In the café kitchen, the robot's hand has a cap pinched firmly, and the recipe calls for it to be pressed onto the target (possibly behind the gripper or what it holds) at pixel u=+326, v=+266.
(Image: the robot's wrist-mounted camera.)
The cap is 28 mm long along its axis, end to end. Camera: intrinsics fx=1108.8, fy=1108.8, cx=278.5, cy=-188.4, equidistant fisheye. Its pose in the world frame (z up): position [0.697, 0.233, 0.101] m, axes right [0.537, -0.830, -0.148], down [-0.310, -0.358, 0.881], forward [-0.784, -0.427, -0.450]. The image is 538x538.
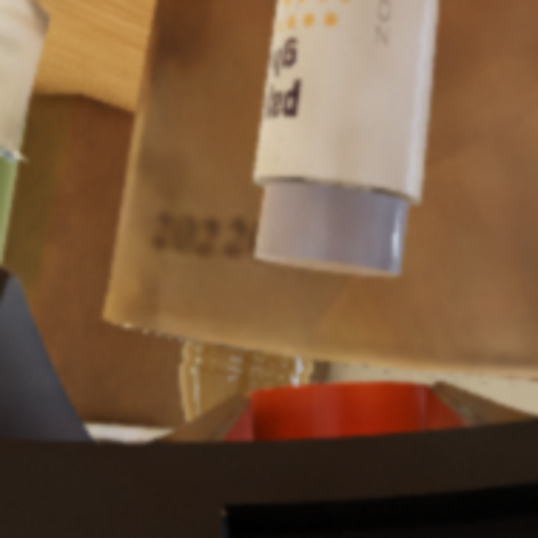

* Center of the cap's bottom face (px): (338, 391)
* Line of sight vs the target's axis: 86°
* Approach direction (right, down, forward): [0.15, -0.88, 0.45]
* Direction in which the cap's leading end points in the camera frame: [-0.02, -0.81, 0.58]
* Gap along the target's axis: 18.7 mm
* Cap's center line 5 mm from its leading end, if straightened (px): (333, 424)
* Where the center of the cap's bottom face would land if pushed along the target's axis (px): (356, 270)
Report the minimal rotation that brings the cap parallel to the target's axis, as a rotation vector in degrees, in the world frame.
[-3, -13, 0]
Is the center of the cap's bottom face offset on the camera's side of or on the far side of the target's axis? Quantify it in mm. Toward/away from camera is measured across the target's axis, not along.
Hard to tell from this view: probably between 11.0 mm to the camera's side and 15.0 mm to the far side. A closer look or another angle would help.
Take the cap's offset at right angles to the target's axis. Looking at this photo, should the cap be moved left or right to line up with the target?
It should be moved left.
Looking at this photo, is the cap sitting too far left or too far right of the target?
It's sitting too far right.
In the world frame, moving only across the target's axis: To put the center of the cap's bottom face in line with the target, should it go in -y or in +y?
+y
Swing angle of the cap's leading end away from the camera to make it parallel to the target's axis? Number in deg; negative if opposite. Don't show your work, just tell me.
-8
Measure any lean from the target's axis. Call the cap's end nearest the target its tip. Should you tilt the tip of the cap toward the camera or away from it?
toward
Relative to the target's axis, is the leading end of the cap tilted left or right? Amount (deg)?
Left, 10°
